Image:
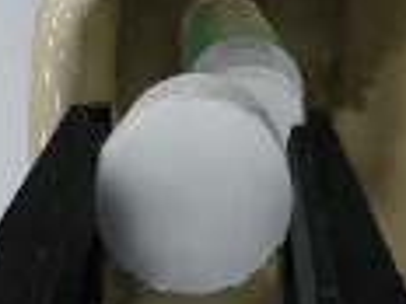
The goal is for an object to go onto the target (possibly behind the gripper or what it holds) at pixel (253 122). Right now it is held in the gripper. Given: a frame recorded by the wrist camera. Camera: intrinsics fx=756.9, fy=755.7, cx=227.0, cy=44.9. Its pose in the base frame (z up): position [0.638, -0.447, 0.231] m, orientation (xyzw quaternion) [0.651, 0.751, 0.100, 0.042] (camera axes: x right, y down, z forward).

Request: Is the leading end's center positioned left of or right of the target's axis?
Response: Left
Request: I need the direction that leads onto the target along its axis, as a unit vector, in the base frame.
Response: [0.00, 0.00, -1.00]
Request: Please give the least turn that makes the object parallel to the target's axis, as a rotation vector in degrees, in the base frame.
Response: [-4, 7, 0]
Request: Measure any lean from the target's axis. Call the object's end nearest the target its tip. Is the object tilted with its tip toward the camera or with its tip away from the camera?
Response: It's tilted 8.0° with its tip away from the camera.
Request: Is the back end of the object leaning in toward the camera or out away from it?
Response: toward
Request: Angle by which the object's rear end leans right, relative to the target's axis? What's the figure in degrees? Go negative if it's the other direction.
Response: -1.2
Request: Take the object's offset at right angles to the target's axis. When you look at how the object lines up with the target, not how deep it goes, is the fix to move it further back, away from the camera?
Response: Yes
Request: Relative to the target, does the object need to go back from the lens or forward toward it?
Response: Back from the lens, 3.7 mm.
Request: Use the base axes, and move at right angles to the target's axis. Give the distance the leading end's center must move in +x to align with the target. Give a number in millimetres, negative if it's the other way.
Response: 0.0
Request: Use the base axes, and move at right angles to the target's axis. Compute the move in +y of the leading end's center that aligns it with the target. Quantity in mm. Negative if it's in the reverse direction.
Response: 10.9
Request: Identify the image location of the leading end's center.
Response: (198, 152)
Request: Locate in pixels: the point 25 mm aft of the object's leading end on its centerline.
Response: (194, 196)
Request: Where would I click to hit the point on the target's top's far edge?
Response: (262, 166)
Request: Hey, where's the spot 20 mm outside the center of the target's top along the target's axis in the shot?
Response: (266, 160)
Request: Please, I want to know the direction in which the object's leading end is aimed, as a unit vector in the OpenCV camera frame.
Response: [-0.02, -0.07, 1.00]
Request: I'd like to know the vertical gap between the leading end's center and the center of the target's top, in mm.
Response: 20.2 mm
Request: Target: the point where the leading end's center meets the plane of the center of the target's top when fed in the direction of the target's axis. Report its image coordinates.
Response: (194, 114)
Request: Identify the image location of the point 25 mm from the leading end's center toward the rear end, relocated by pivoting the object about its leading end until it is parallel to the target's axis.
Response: (204, 222)
